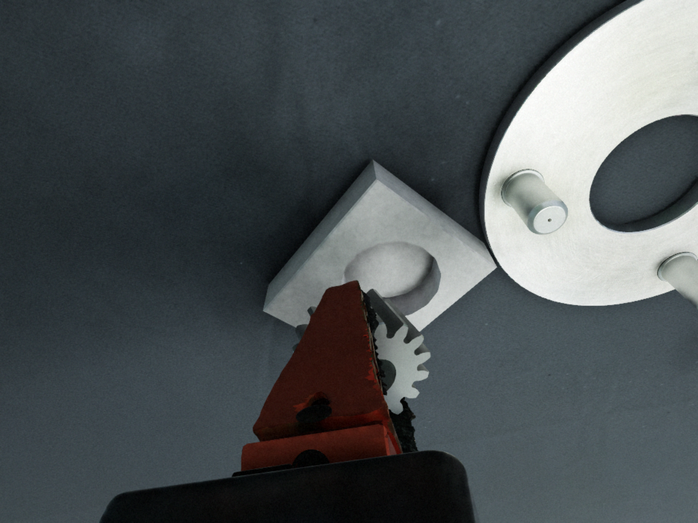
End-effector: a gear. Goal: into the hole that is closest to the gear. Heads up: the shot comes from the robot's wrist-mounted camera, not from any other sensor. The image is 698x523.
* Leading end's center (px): (347, 336)
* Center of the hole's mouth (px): (391, 282)
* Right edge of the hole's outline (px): (441, 277)
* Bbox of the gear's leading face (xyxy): [292, 286, 397, 382]
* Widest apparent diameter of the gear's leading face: 113 px
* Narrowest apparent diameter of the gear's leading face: 87 px
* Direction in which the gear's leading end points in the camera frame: [-0.35, -0.39, 0.85]
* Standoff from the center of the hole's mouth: 3.0 cm
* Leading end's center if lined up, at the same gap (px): (399, 332)
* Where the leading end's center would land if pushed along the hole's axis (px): (345, 286)
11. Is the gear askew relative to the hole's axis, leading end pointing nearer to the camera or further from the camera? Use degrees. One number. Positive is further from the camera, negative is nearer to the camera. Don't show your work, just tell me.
9
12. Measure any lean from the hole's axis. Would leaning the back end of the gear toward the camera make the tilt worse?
Yes
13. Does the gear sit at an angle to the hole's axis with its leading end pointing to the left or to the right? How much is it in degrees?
20° left
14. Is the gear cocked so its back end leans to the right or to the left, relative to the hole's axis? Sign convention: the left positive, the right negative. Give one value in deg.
-20
